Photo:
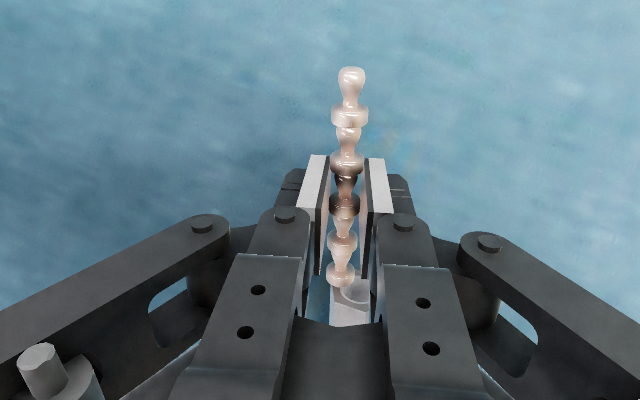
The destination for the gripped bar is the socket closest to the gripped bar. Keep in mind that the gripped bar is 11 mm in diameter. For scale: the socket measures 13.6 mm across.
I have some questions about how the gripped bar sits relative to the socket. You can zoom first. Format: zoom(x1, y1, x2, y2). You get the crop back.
zoom(240, 160, 410, 330)
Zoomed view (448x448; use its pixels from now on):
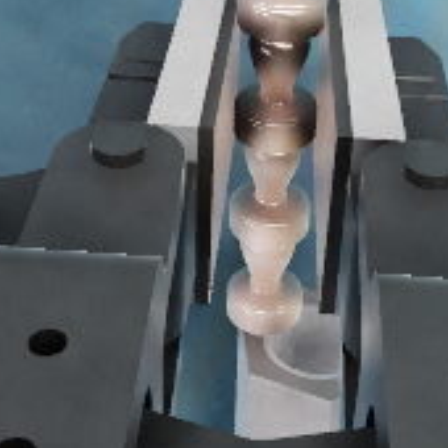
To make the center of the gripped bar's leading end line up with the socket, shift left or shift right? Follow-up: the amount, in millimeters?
Right, 7.9 mm
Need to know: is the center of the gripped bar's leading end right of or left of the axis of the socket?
Left
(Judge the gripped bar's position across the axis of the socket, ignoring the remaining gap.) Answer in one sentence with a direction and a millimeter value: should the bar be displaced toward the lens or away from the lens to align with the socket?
It should be displaced 4.0 mm toward the lens.
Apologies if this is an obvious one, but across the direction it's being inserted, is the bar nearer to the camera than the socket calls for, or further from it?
further
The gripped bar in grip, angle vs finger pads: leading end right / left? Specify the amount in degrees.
0 degrees
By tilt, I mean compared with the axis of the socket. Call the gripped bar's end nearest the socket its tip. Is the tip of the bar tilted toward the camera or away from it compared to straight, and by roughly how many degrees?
Away from the camera, 3°
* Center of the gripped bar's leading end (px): x=263, y=310
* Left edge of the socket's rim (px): x=268, y=336
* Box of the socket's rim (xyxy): [268, 308, 363, 374]
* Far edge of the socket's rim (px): x=317, y=308
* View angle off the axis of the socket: 48 degrees
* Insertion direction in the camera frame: [-0.02, 0.86, 0.50]
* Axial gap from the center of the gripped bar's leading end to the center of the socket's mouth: 1.2 mm
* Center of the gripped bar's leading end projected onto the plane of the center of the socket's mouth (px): x=263, y=317
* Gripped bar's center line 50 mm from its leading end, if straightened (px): x=280, y=0
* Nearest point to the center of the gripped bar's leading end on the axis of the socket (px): x=316, y=334
